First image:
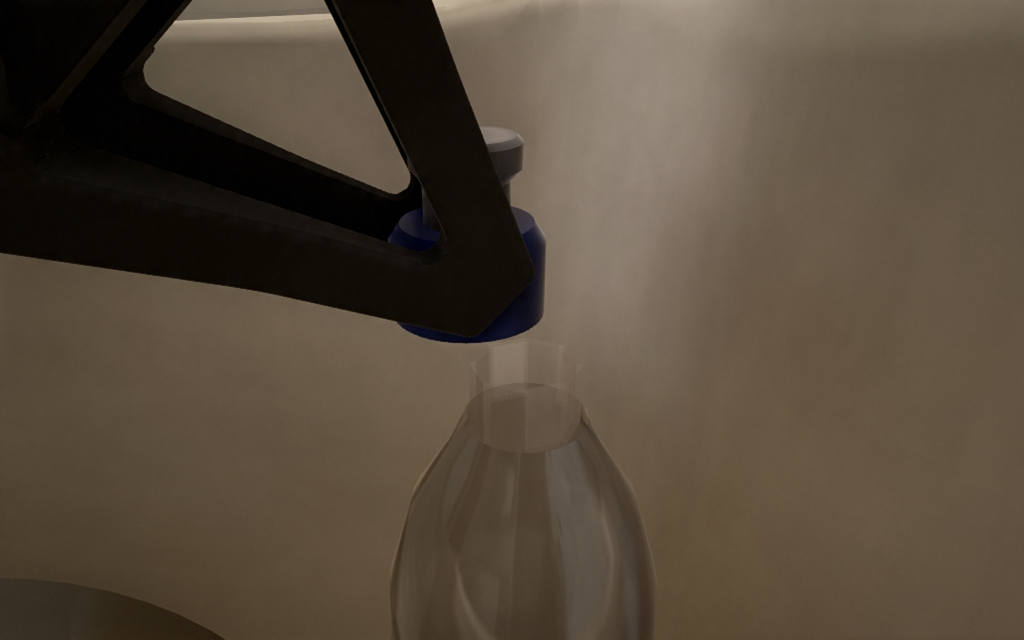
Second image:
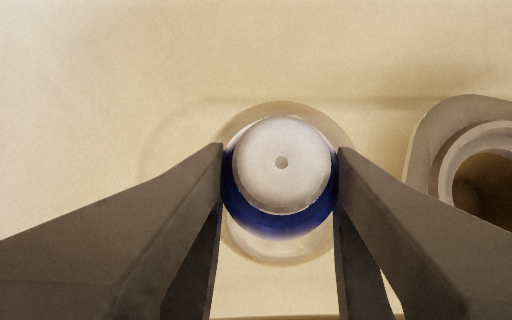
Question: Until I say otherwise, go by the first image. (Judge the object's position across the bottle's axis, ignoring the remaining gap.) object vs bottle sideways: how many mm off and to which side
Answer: 10.2 mm, left
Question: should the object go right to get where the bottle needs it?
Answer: yes
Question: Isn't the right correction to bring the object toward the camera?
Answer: No
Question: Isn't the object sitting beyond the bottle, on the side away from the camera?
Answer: No
